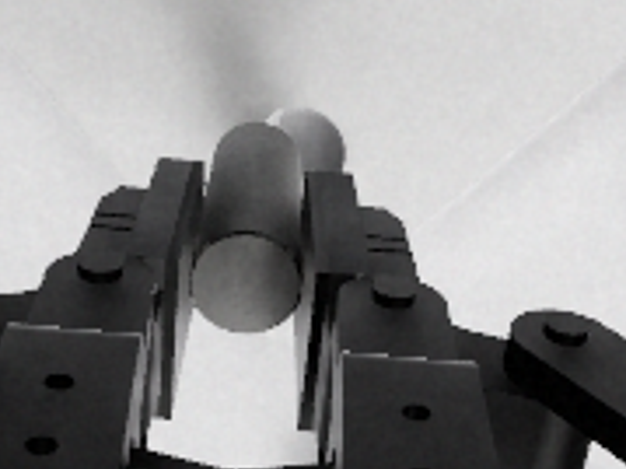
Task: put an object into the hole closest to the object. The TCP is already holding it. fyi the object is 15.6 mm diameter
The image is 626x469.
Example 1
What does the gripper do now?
Tilt the object's rear end 16° left, pivoting on its leading end. Shift the object 5.0 mm right. Then guide it straight in.
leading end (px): (256, 163)
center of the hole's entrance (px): (300, 151)
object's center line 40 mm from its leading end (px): (248, 257)
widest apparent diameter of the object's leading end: 88 px
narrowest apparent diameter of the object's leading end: 83 px
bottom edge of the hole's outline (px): (299, 194)
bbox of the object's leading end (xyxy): [212, 121, 300, 203]
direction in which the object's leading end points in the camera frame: [0.05, -0.29, 0.96]
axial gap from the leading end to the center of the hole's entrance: 10.9 mm
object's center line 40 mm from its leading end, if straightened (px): (169, 244)
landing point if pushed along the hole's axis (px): (274, 146)
